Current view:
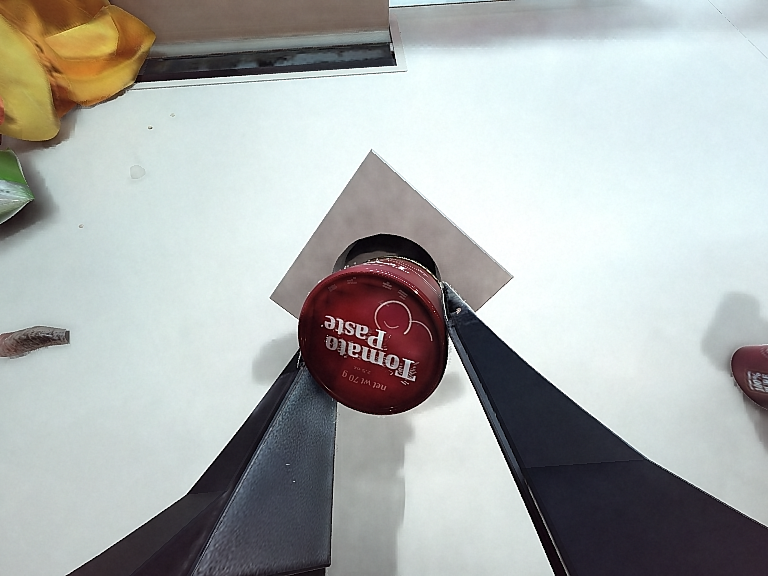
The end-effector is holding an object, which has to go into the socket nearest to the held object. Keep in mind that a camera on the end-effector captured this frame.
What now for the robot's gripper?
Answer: Swing the object's rear end 10° right and 4° to the far side, pivoting on its leading end. Move the object 5.0 mm left and 7.6 mm to the near side. Then slide it straight in.
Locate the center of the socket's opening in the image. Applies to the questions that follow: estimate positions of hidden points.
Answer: (386, 290)
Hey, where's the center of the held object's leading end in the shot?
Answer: (391, 311)
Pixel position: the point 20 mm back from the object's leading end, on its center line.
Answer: (380, 326)
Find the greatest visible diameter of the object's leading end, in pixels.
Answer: 113
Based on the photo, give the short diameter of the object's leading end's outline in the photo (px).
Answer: 104
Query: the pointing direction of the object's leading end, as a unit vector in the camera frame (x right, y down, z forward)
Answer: [0.26, -0.20, 0.95]
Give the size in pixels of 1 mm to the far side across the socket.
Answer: 1.9
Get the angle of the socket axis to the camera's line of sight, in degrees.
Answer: 19
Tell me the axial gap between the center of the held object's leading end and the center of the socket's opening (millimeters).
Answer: 7.3
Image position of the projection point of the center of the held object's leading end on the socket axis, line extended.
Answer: (384, 295)
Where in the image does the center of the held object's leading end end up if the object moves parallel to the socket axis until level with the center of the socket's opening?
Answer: (392, 306)
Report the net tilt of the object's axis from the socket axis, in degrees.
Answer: 11
